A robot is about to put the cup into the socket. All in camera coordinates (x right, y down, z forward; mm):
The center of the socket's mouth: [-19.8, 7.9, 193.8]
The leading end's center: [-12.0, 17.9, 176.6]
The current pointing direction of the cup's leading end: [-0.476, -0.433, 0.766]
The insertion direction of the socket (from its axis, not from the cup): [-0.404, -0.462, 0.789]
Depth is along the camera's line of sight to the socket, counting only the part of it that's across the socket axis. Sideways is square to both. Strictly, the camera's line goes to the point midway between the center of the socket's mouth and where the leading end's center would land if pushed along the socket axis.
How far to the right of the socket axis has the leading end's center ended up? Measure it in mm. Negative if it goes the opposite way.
-0.8
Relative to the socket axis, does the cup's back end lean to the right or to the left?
Right
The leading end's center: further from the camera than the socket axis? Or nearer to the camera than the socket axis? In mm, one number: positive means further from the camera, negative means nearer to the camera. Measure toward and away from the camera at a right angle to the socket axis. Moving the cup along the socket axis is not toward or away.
-0.5
